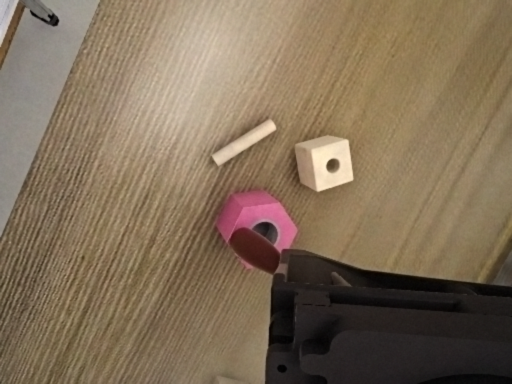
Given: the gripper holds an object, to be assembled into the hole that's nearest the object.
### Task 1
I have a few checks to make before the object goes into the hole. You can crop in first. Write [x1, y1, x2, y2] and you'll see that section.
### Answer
[160, 170, 300, 310]
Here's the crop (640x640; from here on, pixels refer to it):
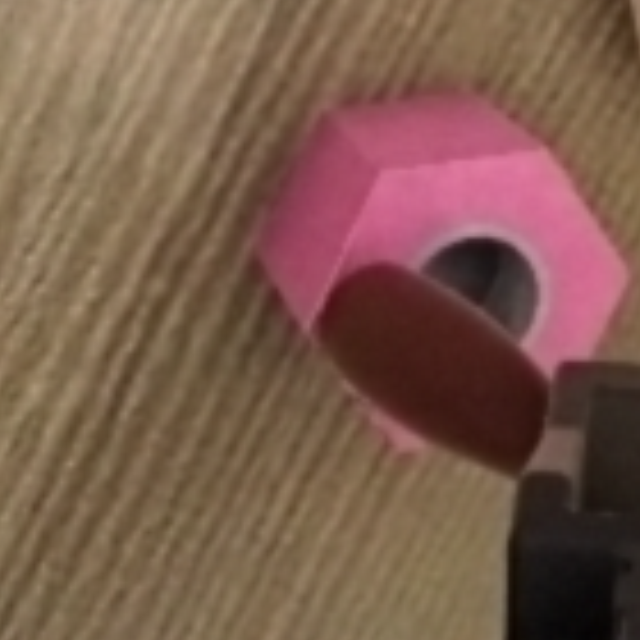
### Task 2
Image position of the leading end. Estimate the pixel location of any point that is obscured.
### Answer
(373, 319)
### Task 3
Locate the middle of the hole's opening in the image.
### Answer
(473, 303)
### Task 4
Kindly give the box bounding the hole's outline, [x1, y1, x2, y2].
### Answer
[406, 236, 538, 369]
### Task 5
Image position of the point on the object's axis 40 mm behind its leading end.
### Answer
(519, 433)
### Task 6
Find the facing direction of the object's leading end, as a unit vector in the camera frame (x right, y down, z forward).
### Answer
[-0.47, -0.23, 0.85]
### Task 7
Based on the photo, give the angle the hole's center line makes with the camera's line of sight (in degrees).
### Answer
28.6°
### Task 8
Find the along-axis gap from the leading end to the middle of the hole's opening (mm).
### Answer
1 mm
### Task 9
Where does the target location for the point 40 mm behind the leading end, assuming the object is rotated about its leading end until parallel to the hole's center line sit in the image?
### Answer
(464, 443)
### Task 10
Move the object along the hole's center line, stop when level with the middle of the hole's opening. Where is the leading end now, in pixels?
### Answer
(370, 315)
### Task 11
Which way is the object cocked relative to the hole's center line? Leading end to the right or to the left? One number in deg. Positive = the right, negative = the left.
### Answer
-10.2
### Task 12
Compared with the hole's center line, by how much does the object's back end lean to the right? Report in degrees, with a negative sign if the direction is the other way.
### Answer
10.2
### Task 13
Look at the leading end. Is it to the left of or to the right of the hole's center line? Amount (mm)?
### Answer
Left, 15 mm
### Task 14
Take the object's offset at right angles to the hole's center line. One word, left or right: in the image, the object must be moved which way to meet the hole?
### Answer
right
